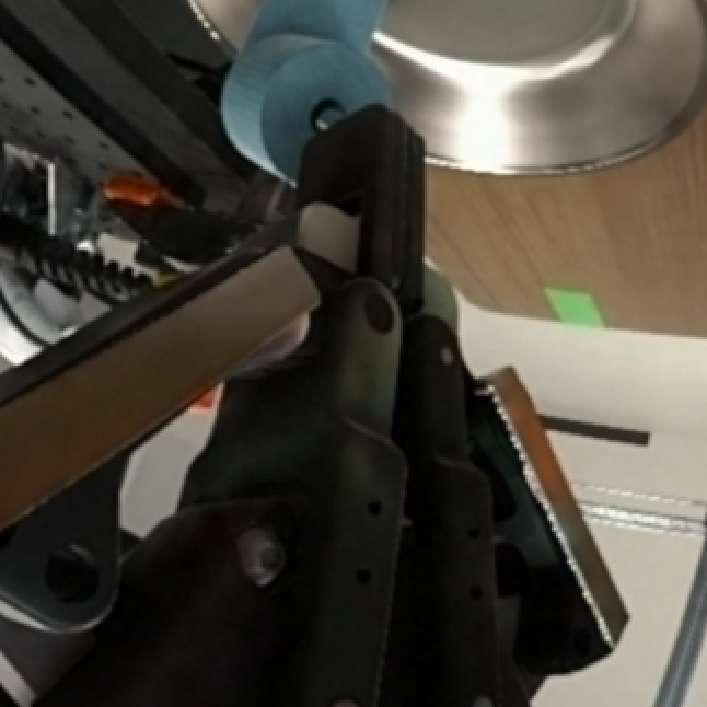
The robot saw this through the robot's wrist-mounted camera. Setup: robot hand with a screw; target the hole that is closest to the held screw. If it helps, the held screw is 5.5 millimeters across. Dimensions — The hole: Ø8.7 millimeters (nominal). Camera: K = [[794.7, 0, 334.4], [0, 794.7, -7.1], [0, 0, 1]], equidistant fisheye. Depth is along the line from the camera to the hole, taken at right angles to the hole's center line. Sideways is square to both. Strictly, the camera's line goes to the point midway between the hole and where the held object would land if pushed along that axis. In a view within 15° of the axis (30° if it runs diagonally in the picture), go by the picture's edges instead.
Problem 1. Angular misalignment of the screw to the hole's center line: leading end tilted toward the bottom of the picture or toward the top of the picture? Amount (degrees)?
Unclear from this view: somewhere between 33.0° up and 9.0° down. I'd look again from closer, or from another side.
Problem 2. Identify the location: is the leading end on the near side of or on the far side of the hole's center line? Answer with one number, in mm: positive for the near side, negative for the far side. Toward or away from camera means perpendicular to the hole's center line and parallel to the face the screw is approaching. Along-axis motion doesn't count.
1.9
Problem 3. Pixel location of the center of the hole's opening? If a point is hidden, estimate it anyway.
(329, 118)
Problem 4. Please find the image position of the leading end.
(328, 121)
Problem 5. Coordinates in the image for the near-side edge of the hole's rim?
(311, 111)
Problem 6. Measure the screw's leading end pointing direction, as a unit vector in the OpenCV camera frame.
[-0.42, -0.12, 0.90]
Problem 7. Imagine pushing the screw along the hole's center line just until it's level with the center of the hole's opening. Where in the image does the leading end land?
(320, 118)
